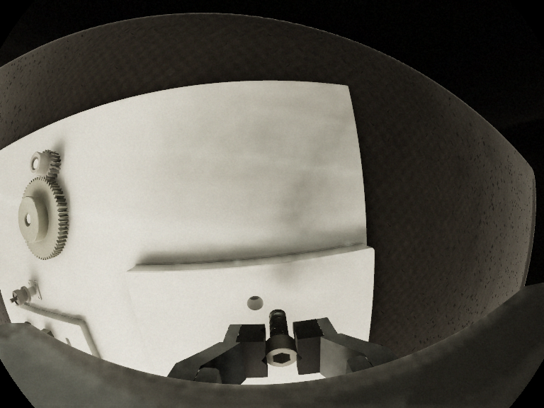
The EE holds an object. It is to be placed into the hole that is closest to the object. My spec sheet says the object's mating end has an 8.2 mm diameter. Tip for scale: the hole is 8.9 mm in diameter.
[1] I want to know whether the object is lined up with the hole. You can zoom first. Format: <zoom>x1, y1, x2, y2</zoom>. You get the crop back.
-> <zoom>230, 270, 330, 370</zoom>
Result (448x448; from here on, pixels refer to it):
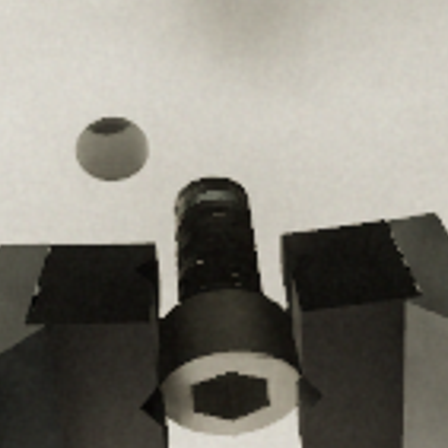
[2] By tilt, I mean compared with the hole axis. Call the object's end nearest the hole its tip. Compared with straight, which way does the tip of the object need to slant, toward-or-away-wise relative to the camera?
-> Away from the camera
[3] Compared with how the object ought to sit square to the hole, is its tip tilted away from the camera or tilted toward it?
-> Toward it
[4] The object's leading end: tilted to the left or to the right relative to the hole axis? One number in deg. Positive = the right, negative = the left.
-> 7.0
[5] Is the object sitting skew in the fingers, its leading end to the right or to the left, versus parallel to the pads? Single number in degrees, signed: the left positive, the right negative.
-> 0.8
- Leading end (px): (210,201)
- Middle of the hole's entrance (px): (112,149)
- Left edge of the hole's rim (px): (77,156)
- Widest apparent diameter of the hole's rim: 73 px
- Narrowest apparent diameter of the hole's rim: 63 px
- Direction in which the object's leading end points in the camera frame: [-0.04, -0.18, 0.98]
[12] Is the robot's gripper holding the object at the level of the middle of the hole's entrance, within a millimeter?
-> No
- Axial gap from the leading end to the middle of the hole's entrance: 0.0162 m
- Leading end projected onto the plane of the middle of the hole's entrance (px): (190,139)
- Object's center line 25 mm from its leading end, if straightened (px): (255,333)
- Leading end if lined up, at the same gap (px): (122,213)
